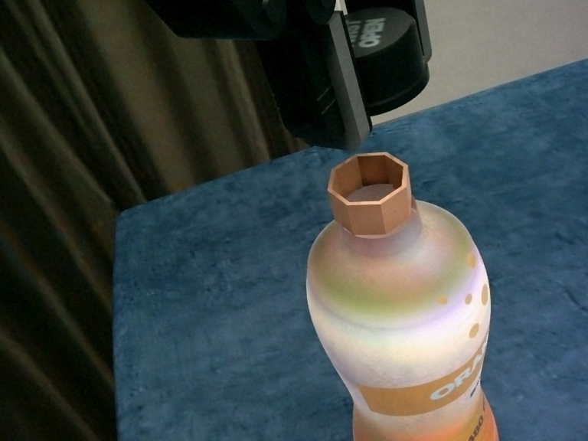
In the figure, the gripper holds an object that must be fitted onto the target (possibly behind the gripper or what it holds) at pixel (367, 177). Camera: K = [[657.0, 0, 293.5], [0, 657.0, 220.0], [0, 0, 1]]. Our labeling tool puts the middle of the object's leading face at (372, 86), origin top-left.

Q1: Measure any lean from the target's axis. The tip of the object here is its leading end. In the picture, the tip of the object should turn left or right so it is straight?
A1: left

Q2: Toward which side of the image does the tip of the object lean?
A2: Right

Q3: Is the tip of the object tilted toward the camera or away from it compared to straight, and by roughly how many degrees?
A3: Toward the camera, 4°

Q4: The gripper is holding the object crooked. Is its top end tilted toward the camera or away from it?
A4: away

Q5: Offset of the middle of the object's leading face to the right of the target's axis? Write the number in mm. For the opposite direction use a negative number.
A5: 6.0

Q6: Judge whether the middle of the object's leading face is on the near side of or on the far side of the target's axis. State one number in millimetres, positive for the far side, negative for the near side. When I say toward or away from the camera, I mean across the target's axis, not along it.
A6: -1.9

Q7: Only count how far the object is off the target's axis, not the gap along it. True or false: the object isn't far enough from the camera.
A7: True
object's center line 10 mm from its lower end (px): (364, 54)
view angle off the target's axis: 50°
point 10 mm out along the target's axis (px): (363, 153)
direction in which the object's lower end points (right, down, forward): [0.29, 0.74, 0.61]
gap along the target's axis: 35.1 mm
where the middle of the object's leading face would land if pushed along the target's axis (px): (386, 177)
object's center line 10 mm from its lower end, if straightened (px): (367, 55)
